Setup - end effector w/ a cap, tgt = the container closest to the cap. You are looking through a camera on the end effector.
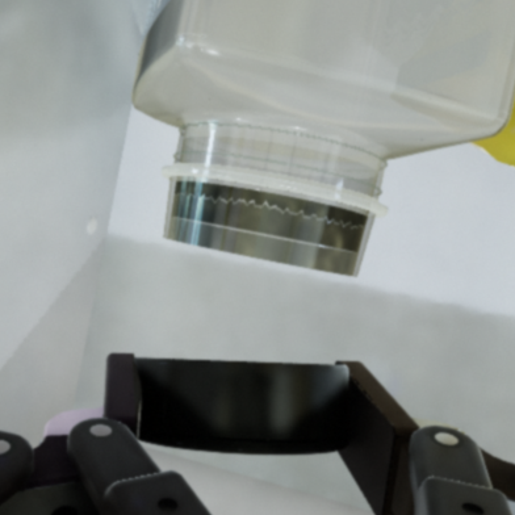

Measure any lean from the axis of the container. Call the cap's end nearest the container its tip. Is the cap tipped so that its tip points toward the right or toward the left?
Its tip points toward the left.
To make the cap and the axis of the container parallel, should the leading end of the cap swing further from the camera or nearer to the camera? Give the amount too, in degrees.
Nearer, 11 degrees
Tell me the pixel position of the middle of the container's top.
(257, 256)
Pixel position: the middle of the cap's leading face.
(236, 361)
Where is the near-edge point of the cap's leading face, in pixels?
(232, 361)
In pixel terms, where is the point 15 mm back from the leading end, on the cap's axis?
(236, 421)
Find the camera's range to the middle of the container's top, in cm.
16.0 cm
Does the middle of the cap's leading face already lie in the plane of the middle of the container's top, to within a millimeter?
No
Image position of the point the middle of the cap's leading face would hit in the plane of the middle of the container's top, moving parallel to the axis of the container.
(258, 256)
